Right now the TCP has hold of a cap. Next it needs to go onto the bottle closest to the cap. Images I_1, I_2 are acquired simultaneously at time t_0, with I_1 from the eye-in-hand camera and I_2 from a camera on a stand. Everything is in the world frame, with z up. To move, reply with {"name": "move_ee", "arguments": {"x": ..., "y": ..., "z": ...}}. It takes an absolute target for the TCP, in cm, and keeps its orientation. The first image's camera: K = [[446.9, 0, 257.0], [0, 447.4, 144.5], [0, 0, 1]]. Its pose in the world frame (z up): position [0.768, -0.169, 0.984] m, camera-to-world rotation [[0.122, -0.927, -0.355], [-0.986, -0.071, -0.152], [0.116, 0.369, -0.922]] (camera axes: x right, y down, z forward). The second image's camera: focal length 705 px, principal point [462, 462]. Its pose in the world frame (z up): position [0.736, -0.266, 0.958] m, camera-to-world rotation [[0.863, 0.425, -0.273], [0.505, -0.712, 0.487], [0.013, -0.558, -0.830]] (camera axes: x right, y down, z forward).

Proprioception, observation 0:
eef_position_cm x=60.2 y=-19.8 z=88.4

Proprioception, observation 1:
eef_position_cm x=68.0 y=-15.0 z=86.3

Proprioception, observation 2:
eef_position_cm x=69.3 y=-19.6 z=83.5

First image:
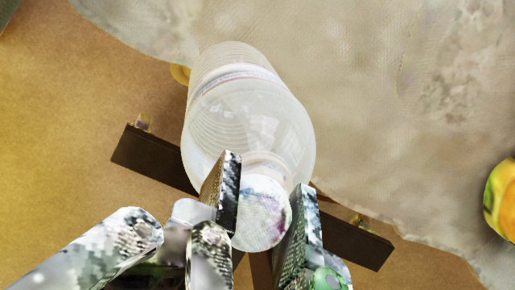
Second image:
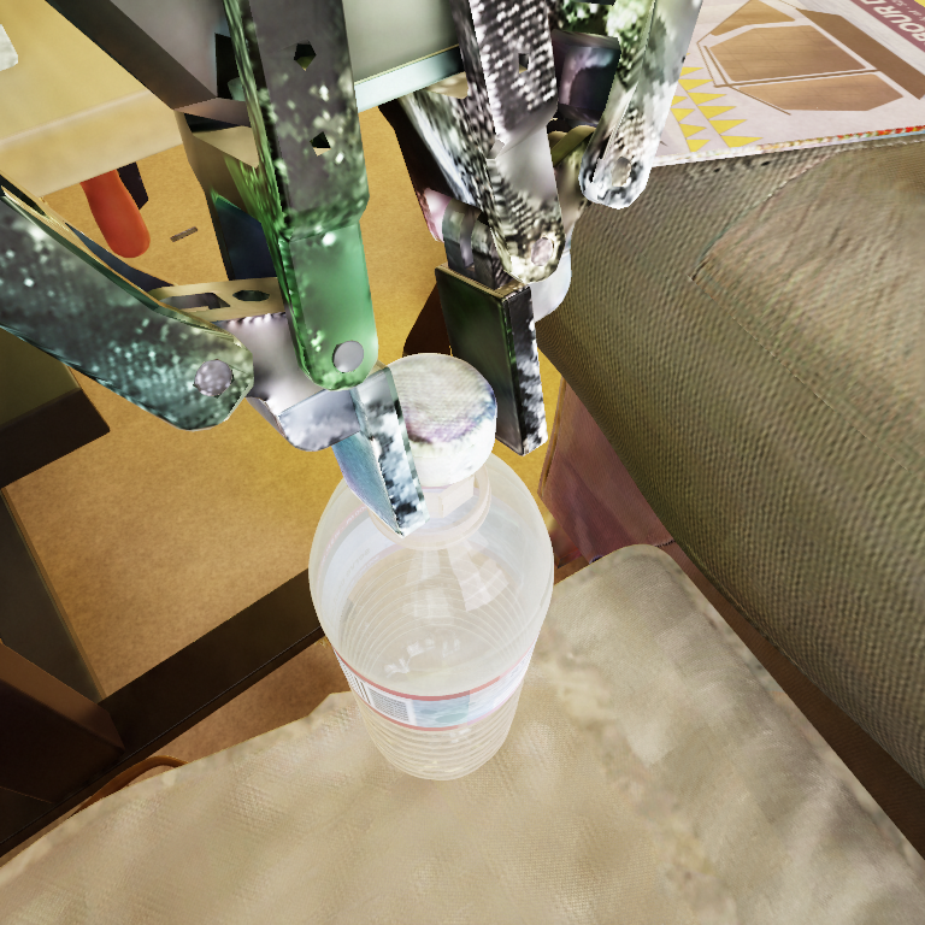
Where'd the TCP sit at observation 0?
x=60.2 y=-19.8 z=88.4

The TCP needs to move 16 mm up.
{"name": "move_ee", "arguments": {"x": 69.3, "y": -19.6, "z": 85.1}}
